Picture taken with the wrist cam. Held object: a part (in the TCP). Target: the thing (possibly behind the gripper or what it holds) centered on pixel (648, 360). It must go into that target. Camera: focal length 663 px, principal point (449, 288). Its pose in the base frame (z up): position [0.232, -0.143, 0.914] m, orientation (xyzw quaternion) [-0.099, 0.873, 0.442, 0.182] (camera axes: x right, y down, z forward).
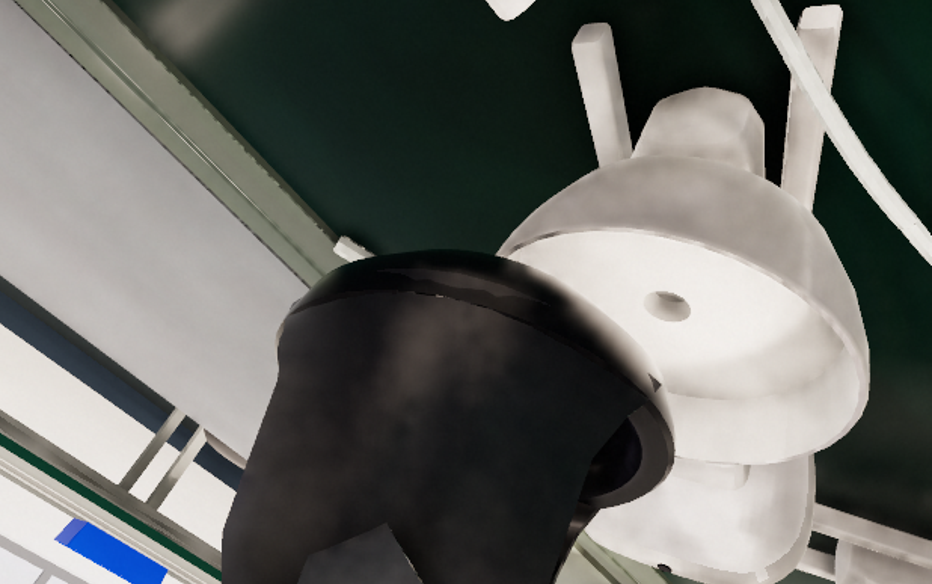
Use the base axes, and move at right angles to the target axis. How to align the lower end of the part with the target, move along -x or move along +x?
-x
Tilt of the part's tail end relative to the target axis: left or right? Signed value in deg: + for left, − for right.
-7
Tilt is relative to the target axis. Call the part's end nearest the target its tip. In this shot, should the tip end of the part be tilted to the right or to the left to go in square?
It should be tilted to the right.
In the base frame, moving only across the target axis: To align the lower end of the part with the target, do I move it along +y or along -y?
+y
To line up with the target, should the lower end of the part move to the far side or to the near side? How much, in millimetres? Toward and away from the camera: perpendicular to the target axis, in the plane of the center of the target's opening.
Far side, 7.2 mm
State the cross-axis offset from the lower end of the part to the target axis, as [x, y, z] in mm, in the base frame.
[-35.8, 8.5, 0.0]
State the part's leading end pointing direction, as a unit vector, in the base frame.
[0.12, 0.01, -0.99]
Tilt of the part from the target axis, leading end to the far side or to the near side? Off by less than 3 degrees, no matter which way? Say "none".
none
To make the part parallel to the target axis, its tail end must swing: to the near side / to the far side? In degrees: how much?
Far side, 1 degree
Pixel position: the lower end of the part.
(486, 344)
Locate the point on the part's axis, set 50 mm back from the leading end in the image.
(417, 562)
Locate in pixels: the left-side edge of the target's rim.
(482, 295)
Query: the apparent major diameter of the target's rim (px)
385 px
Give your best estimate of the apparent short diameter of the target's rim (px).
209 px
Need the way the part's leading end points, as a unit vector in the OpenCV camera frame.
[0.29, -0.76, 0.58]
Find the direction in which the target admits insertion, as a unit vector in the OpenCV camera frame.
[0.41, -0.73, 0.54]
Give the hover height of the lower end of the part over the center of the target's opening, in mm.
17.1 mm
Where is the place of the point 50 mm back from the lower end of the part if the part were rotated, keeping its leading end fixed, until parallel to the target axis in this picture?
(387, 551)
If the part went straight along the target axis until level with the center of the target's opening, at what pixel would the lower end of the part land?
(513, 289)
